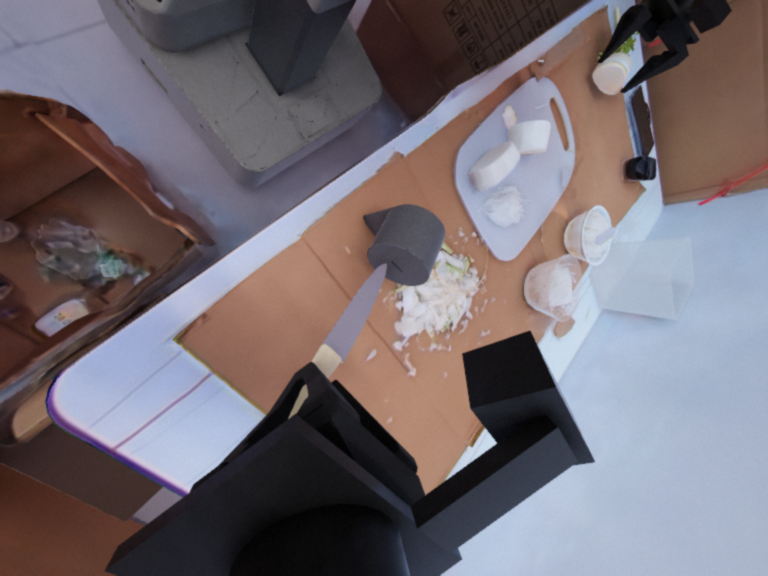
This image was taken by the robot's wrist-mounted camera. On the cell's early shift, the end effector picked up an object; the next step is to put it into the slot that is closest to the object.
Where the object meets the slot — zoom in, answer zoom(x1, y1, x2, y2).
zoom(340, 230, 440, 330)
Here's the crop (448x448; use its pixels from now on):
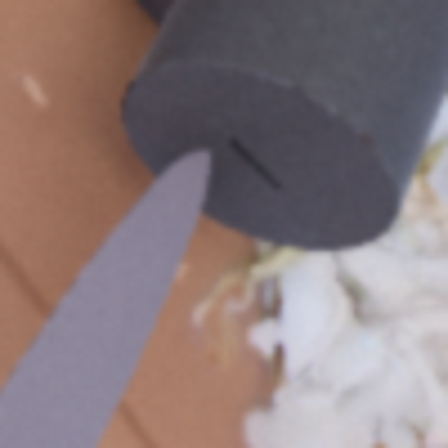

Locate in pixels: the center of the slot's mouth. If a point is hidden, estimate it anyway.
[256, 165]

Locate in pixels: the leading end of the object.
[207, 151]

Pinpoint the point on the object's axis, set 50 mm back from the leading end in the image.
[105, 321]

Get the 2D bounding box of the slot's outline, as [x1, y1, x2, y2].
[228, 140, 283, 189]

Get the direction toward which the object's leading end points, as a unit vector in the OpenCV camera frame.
[0.39, -0.69, 0.62]

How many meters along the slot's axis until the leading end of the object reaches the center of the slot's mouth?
0.0034 m

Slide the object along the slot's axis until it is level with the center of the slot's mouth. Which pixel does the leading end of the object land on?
[213, 139]

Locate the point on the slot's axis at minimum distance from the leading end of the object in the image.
[250, 177]

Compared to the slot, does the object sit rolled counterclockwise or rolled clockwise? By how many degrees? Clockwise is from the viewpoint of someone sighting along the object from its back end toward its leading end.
Can't tell exactly from this view: somewhere between 15 degrees clockwise and 13 degrees counterclockwise. I'd look again from closer, or from another side.

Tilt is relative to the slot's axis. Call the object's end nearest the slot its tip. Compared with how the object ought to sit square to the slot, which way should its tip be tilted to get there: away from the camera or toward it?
Toward it

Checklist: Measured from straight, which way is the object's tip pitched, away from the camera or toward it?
The tip is pitched 12° away from the camera.

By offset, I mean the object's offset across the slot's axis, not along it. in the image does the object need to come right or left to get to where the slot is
right

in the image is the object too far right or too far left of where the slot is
too far left

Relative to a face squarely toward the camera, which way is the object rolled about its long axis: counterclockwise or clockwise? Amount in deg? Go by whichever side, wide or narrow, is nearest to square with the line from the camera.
Unclear from this view: probably between 48 degrees clockwise and 20 degrees clockwise. I'd look again from closer, or from another side.

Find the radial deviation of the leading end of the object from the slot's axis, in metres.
0.0107 m
